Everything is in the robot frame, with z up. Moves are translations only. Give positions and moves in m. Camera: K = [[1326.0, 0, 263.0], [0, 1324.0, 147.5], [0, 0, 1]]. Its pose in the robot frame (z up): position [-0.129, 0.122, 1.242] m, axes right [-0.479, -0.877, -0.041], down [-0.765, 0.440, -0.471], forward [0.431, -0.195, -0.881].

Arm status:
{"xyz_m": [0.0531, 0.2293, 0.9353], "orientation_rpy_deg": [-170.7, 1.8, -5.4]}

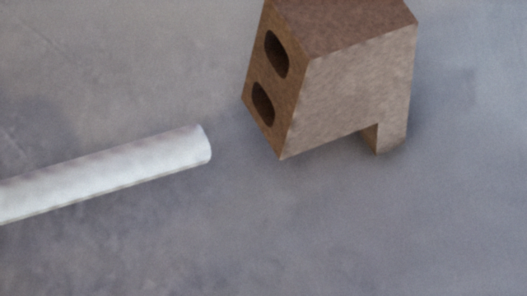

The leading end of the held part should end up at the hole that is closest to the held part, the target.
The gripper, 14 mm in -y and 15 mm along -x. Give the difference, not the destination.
[-0.0150, -0.0140, 0.0000]
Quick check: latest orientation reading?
[-170.7, 1.8, -5.4]
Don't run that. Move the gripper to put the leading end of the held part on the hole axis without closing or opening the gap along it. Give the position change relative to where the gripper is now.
[0.0056, 0.0003, -0.0014]
